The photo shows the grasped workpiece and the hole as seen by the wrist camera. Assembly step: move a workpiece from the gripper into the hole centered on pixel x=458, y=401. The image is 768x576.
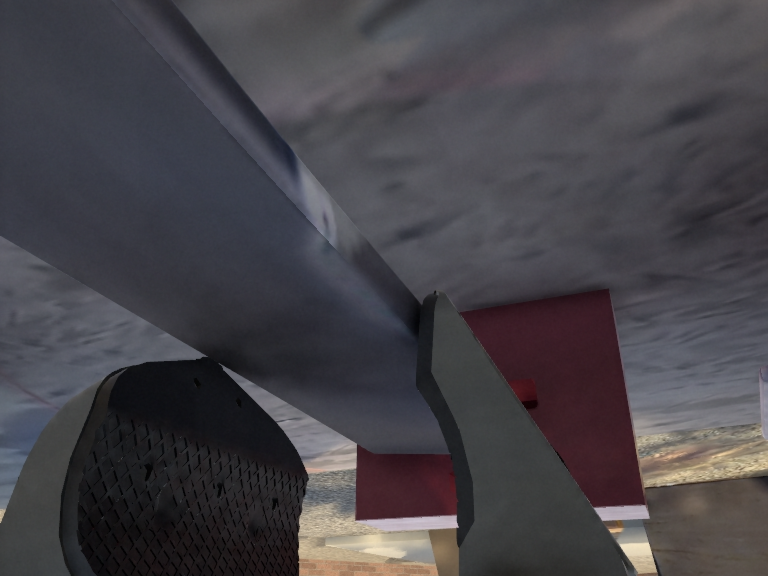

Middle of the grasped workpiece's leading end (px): [446, 442]
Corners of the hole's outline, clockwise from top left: [386, 395], [535, 377], [538, 407], [386, 423]
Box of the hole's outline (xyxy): [386, 377, 538, 423]
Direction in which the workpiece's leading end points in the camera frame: [0.37, 0.43, 0.83]
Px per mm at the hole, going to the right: 3.5
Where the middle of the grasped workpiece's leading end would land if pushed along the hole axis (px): [449, 444]

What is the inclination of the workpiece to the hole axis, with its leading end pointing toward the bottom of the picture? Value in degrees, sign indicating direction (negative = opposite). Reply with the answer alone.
0

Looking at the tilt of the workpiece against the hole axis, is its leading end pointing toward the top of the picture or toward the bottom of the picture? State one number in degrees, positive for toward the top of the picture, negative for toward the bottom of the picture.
0

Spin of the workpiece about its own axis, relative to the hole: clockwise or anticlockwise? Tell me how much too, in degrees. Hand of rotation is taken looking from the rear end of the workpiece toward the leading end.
Clockwise, 5 deg

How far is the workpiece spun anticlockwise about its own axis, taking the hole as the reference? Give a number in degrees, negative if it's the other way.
-5

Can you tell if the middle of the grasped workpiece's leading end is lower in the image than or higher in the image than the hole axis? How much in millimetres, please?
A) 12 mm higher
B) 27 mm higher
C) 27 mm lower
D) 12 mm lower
D

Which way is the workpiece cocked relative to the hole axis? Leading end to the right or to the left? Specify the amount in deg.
0 deg
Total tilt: 1 deg
